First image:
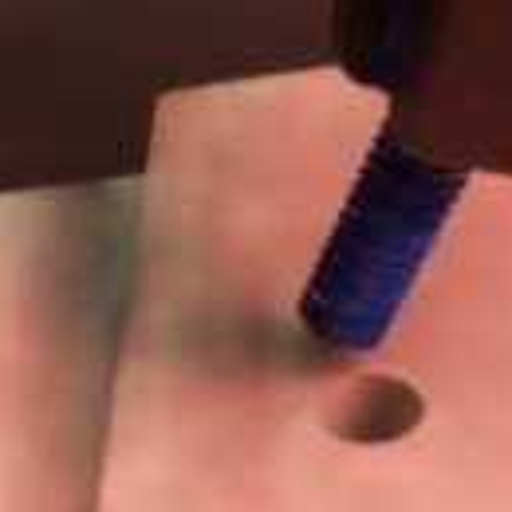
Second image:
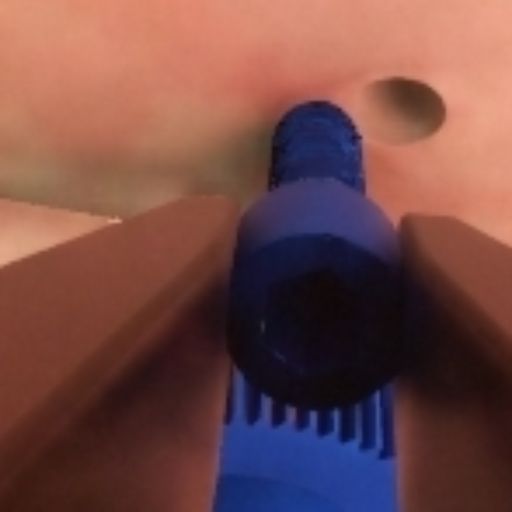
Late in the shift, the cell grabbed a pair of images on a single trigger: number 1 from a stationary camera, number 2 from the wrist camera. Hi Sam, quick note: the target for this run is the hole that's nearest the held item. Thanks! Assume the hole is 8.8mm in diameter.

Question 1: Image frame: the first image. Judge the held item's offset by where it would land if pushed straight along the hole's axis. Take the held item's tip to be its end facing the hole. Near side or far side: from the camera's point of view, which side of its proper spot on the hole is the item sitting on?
Far side
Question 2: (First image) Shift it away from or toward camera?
Toward
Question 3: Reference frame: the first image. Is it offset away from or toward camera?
Away
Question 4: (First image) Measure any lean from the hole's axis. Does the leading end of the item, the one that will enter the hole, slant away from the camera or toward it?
toward
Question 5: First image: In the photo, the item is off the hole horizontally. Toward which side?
The left side
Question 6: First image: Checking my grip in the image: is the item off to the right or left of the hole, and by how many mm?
Left, 2.4 mm
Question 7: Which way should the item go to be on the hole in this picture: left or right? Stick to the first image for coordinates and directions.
right
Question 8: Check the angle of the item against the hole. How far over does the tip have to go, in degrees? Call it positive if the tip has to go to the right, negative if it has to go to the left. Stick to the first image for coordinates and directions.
+23.7°
